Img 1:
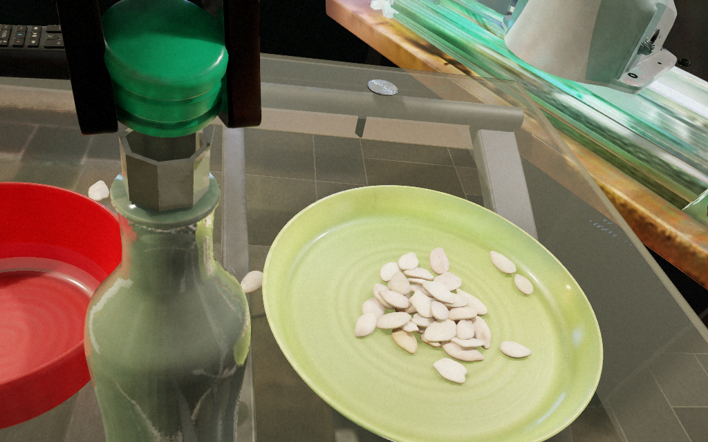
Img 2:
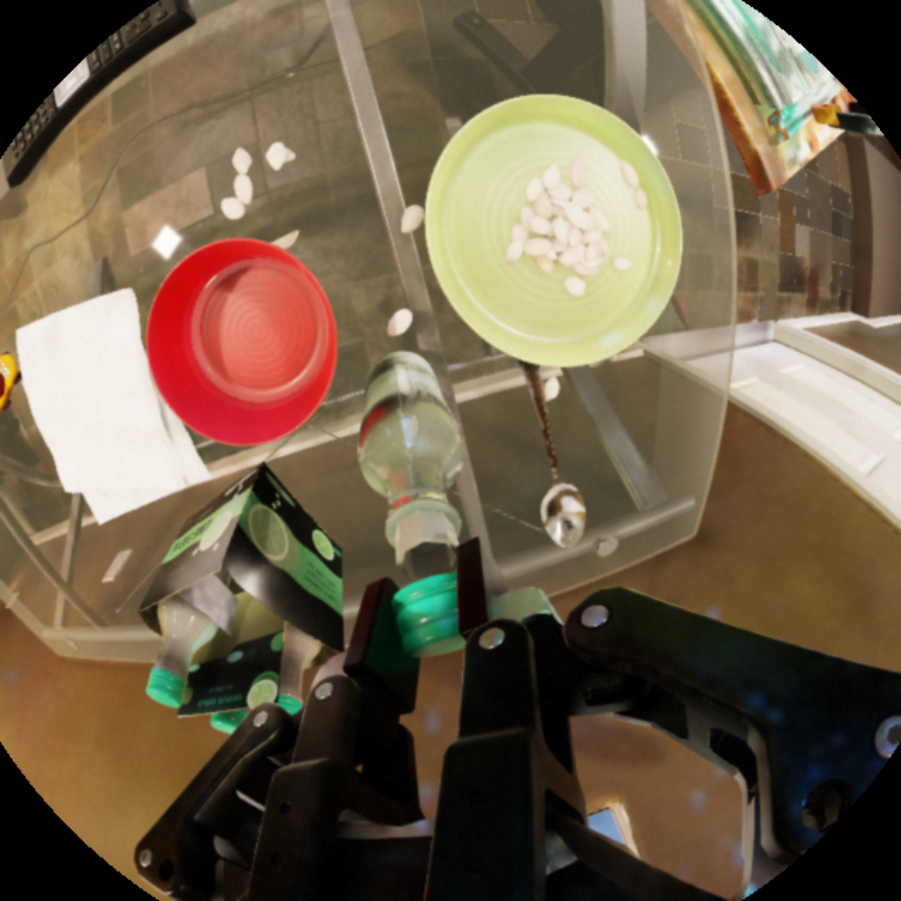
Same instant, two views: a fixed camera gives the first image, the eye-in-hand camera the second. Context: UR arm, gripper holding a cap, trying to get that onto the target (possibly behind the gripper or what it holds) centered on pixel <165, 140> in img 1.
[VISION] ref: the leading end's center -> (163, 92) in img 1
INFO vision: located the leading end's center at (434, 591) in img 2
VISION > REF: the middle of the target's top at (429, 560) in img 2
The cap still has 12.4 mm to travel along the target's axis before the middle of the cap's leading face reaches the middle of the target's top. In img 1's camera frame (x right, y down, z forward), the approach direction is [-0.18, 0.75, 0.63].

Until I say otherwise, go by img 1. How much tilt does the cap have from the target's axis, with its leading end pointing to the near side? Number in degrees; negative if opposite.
-19

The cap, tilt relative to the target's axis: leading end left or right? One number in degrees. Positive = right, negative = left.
-2

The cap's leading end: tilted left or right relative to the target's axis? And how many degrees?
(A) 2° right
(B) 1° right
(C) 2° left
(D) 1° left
C
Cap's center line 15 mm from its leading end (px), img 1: (164, 40)
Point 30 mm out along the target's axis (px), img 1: (161, 14)
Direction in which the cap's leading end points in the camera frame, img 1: [-0.29, 0.50, 0.82]
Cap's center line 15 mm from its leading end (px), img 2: (449, 639)
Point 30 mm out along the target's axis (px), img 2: (444, 643)
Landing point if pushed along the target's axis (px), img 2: (428, 560)
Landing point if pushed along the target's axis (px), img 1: (165, 139)

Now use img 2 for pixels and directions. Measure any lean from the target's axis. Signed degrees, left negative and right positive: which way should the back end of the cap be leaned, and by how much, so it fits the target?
-6°

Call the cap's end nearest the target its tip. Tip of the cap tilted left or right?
Left
